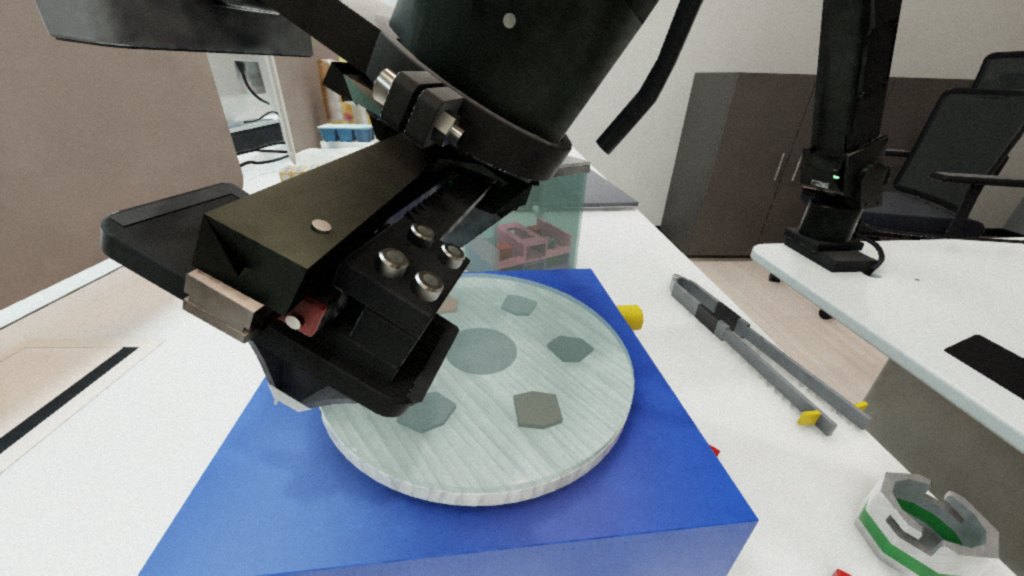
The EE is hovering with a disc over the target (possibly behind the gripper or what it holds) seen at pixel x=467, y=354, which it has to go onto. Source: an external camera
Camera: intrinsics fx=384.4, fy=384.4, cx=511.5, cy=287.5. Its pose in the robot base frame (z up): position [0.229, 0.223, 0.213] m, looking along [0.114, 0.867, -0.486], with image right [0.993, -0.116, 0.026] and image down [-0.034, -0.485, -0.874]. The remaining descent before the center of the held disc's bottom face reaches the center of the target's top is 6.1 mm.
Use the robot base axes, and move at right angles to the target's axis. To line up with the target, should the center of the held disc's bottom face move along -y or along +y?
+y

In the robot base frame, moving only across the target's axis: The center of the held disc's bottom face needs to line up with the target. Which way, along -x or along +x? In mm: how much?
-x, 5.4 mm

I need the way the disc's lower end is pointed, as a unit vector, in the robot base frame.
[-0.06, 0.03, -1.00]

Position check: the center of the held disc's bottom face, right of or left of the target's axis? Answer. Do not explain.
Right

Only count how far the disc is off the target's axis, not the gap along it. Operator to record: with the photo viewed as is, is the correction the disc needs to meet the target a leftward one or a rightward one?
Leftward

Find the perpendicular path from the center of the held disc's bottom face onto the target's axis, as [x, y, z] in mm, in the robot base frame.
[-5.4, 12.6, 0.0]

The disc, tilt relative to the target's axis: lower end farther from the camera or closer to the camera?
Farther

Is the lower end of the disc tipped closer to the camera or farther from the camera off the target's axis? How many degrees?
Farther, 2°

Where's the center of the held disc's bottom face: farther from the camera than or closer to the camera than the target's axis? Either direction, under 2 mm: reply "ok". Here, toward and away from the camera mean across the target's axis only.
Closer

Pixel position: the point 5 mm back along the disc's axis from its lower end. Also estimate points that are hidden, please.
[480, 351]

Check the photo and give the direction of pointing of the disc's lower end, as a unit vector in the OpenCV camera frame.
[-0.08, 0.86, 0.50]

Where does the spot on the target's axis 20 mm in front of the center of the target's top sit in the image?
[466, 317]

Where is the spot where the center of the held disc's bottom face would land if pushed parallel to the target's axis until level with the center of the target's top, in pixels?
[480, 371]
